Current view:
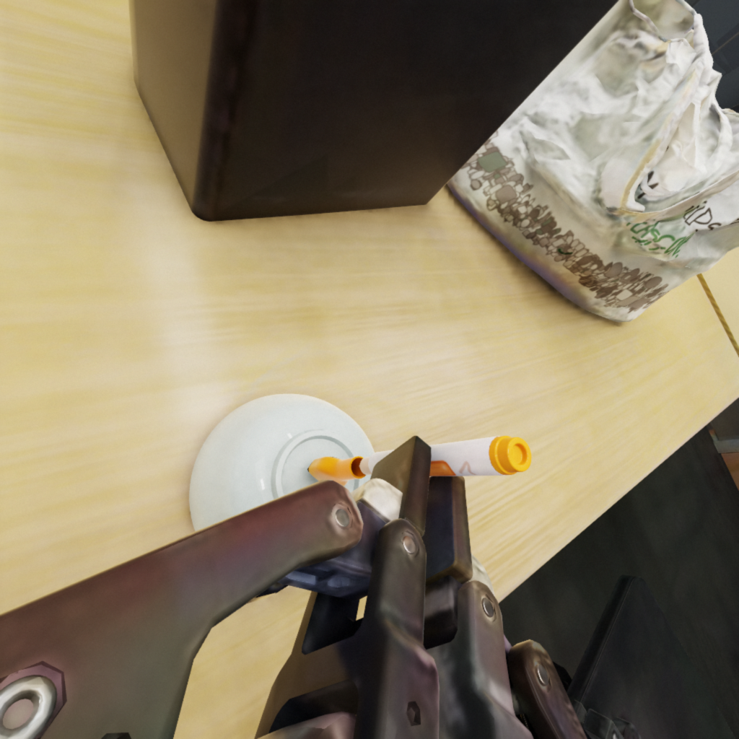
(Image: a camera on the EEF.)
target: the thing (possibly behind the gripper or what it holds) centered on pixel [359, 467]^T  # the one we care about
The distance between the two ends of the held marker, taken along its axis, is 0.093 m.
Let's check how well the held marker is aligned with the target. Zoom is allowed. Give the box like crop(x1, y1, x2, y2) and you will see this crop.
crop(320, 420, 420, 520)
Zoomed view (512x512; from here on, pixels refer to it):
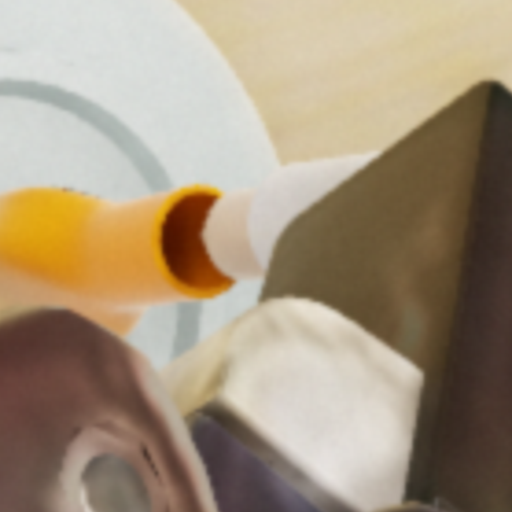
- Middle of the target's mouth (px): (202, 240)
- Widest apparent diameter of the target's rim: 98 px
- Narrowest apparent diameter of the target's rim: 83 px
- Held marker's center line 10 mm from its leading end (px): (258, 233)
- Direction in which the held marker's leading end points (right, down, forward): [-0.46, 0.25, 0.85]
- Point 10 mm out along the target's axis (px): (255, 231)
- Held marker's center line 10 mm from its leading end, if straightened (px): (261, 226)
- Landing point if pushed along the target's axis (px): (201, 238)
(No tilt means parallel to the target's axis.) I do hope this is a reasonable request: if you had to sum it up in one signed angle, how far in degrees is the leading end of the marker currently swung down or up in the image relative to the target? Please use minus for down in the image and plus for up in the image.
+3°
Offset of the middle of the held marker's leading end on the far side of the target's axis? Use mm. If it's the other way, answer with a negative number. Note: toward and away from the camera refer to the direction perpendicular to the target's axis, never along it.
0
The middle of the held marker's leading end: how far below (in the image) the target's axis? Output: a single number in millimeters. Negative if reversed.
0
